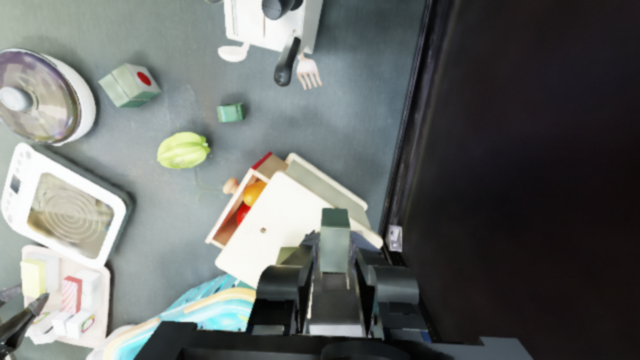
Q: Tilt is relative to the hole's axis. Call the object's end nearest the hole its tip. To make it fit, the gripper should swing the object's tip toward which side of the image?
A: Right

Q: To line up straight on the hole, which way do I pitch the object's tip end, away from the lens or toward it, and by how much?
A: Away from the lens, 4°

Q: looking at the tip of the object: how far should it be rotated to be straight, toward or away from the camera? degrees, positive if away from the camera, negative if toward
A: +4°

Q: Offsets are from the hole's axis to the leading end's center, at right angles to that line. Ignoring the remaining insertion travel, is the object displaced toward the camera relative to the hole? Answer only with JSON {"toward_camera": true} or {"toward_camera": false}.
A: {"toward_camera": true}

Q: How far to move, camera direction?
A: 6.9 mm away from the camera.

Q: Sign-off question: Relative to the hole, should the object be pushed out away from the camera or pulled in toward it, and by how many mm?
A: Out away from the camera, 6.9 mm
